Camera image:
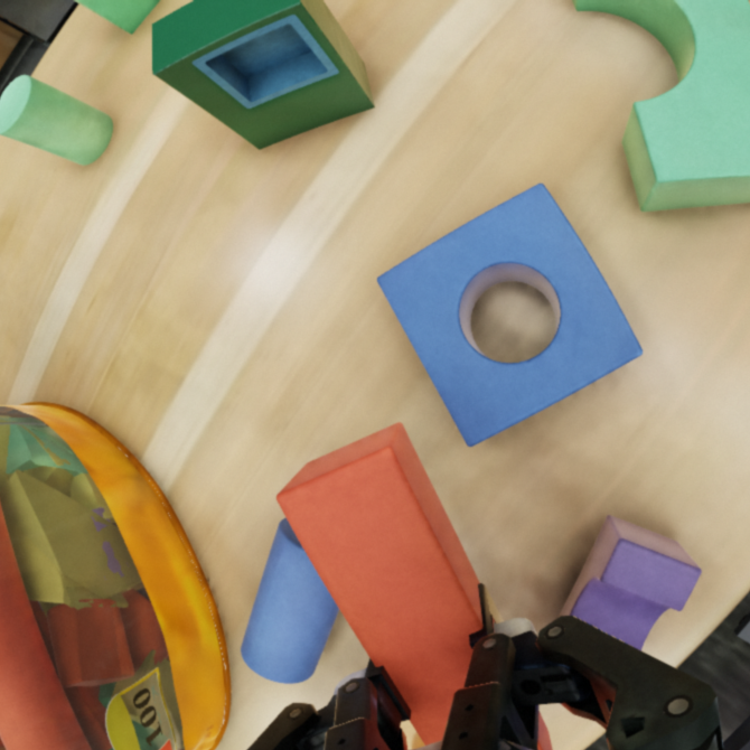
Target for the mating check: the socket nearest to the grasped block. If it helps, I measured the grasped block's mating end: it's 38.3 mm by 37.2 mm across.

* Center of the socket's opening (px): (268,65)
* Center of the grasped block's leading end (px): (341,455)
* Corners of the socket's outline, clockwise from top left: (203,62), (290,22), (328,71), (251,102)
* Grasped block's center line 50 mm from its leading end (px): (410,588)
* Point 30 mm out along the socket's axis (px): (277,121)
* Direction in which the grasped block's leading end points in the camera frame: [-0.43, -0.89, -0.14]
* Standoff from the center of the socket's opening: 160.4 mm
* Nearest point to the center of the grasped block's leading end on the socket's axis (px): (337,452)
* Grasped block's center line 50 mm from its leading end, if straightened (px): (374,606)
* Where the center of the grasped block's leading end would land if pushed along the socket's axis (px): (266,31)

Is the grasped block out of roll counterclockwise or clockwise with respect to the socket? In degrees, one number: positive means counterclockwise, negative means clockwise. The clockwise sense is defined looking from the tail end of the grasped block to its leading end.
-8

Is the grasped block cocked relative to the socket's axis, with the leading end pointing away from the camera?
No

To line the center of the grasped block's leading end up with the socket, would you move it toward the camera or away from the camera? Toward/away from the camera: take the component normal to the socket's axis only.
Away

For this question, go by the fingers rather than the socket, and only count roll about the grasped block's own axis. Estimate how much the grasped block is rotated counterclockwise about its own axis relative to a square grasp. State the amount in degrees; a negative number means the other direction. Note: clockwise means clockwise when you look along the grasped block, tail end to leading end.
-1

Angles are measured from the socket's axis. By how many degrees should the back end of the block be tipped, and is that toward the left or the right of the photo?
15°, toward the left.

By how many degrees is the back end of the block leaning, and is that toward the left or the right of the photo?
15°, toward the right.

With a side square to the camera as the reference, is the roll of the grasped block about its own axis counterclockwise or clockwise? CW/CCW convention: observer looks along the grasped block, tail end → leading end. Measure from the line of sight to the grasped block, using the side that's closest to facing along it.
Counterclockwise
